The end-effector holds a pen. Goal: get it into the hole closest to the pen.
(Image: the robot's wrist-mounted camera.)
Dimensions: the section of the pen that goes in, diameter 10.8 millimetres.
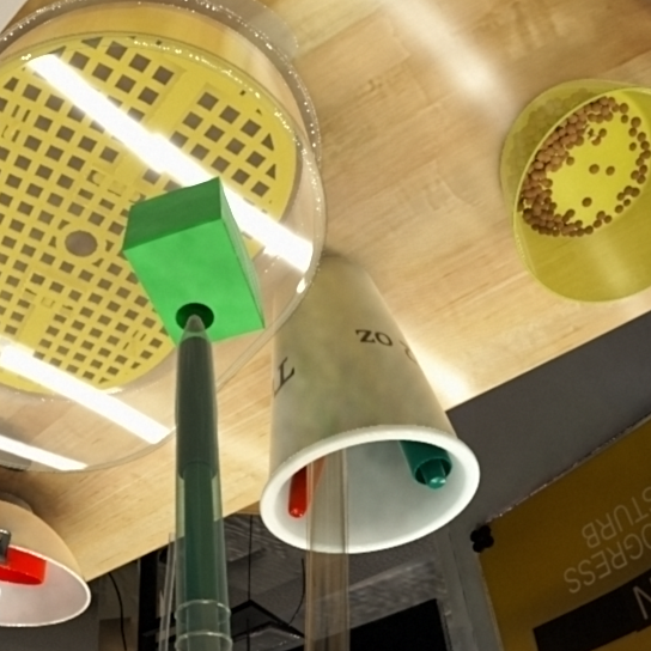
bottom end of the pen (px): [194, 317]
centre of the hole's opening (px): [194, 317]
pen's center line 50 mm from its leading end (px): [196, 420]
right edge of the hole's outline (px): [214, 317]
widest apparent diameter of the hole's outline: 39 px
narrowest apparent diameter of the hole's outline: 30 px
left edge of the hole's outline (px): [175, 317]
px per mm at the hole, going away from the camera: 2.2
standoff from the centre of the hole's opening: 10.0 mm
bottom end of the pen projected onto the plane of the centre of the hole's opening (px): [194, 298]

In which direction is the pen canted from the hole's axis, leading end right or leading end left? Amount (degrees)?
left, 0.5°

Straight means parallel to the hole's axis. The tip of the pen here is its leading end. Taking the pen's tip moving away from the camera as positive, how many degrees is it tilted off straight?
7.3°

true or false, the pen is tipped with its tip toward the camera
false

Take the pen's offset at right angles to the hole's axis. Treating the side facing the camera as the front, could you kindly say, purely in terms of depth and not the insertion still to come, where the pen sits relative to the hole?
In front of it

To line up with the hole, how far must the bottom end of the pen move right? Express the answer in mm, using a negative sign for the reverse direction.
0.1
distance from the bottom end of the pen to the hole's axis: 8.3 mm
